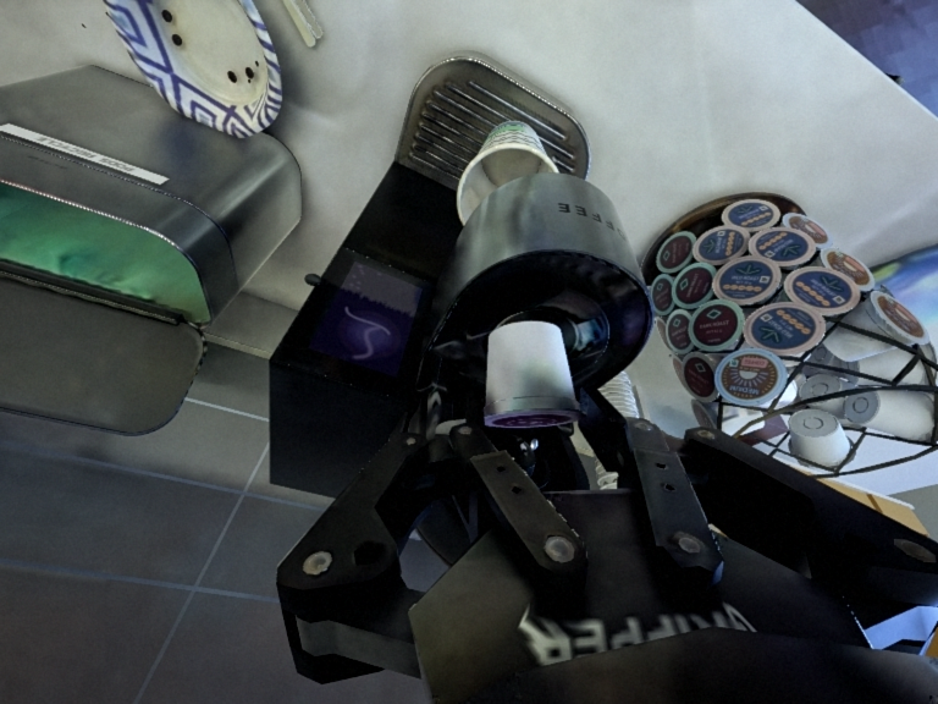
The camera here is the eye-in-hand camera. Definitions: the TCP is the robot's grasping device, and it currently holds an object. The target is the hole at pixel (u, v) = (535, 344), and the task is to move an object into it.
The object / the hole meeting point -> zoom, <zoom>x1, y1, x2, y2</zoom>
<zoom>320, 140, 670, 490</zoom>
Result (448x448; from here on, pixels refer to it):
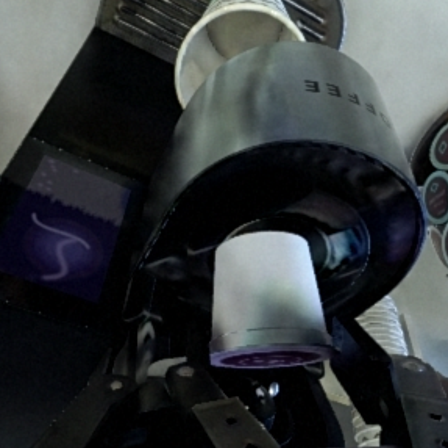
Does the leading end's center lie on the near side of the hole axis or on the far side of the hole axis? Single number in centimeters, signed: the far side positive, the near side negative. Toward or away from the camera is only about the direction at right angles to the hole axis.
-2.70
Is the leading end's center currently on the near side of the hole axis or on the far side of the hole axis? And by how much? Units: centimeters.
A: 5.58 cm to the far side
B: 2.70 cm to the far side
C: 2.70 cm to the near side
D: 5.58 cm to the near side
C
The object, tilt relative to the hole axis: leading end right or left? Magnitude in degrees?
Left, 3°
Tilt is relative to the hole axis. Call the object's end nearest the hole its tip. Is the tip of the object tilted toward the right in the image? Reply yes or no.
no
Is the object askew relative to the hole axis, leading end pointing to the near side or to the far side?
Near side
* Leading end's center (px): (260, 249)
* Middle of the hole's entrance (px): (275, 260)
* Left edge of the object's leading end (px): (215, 253)
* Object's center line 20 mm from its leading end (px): (264, 296)
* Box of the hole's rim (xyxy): [218, 217, 334, 296]
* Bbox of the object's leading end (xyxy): [215, 229, 307, 265]
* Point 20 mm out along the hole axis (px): (277, 293)
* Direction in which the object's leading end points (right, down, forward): [-0.03, -0.94, 0.34]
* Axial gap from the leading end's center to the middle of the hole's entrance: 1.83 cm
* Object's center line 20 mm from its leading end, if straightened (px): (261, 287)
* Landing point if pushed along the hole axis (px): (260, 218)
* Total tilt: 23°
